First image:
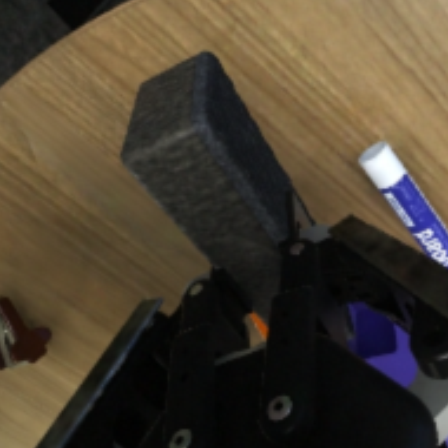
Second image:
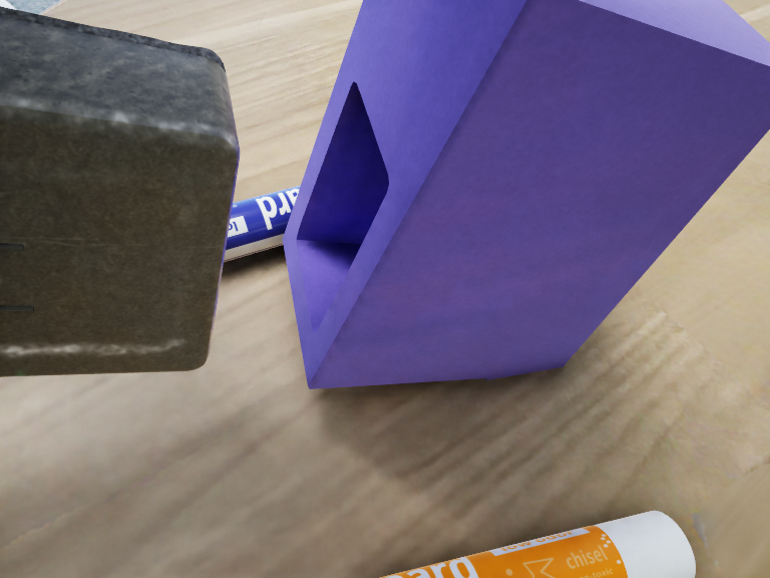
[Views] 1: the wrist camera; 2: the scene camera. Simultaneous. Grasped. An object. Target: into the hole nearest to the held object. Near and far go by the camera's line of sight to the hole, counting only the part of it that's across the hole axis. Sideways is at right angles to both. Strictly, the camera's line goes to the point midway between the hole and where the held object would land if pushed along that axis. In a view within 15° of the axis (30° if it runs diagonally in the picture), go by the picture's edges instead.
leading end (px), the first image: (318, 306)
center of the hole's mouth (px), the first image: (362, 312)
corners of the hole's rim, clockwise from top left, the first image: (332, 278), (387, 264), (398, 352), (334, 364)
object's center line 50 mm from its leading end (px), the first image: (272, 242)
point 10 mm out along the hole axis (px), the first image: (355, 302)
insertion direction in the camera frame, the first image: [0.43, 0.64, 0.64]
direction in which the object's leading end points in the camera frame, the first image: [0.41, 0.66, 0.63]
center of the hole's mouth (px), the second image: (332, 218)
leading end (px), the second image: (217, 221)
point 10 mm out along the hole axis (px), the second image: (289, 214)
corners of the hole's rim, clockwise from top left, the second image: (354, 75), (391, 185), (314, 338), (295, 238)
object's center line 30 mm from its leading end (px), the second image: (18, 205)
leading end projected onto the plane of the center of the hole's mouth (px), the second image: (358, 232)
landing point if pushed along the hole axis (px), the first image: (339, 333)

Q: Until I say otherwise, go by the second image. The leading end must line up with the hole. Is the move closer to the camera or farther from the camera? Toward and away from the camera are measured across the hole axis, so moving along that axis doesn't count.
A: farther

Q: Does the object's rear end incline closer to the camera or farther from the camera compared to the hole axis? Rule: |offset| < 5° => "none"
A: none

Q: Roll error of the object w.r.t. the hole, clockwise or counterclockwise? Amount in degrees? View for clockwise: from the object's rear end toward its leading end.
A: counterclockwise, 10°

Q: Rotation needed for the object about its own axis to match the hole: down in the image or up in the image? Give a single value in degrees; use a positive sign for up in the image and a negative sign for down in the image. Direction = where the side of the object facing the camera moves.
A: -10

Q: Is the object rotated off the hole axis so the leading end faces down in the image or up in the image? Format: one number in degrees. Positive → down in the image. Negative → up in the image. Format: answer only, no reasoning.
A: 0

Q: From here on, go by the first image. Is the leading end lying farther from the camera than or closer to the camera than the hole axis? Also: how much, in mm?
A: closer, 3 mm

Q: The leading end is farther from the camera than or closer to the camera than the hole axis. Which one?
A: closer
